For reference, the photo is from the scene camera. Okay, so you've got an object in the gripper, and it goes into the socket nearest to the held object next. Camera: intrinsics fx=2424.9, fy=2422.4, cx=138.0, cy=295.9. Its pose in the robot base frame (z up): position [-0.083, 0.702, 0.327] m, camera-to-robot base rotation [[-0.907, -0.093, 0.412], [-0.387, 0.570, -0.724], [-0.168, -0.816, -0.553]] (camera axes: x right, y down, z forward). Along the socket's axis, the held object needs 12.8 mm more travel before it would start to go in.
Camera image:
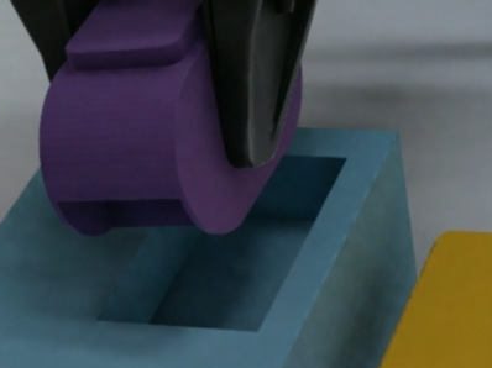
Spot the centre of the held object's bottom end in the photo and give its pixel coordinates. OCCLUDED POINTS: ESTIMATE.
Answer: x=201, y=184
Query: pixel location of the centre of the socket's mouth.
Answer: x=226, y=236
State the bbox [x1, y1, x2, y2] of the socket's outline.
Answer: [96, 151, 347, 331]
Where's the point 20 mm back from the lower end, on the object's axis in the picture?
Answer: x=173, y=107
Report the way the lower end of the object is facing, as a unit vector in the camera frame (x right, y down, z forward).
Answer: [0.30, 0.79, 0.53]
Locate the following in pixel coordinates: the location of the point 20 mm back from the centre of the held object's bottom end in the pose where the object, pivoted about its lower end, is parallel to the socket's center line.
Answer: x=186, y=104
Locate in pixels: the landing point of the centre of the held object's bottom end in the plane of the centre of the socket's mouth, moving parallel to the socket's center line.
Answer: x=210, y=233
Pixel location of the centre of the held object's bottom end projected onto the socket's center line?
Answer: x=217, y=186
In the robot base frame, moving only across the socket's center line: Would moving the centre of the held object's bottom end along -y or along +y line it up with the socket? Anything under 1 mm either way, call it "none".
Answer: none
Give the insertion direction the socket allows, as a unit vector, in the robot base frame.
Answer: [0.00, 0.00, -1.00]
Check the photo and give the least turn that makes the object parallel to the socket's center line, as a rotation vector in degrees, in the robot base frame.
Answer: [3, -8, 0]
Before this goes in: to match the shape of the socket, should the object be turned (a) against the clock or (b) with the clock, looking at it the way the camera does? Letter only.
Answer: a
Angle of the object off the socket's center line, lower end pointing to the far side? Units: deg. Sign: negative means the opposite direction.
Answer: -1
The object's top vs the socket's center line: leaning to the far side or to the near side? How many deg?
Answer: far side, 1°
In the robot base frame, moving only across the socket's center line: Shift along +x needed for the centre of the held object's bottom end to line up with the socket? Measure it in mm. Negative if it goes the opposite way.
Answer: -4.0
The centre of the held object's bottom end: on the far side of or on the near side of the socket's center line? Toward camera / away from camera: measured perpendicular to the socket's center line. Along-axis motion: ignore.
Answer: far side
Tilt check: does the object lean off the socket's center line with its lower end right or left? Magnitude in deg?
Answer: right, 8°
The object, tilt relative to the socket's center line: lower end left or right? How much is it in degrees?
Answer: right, 8°
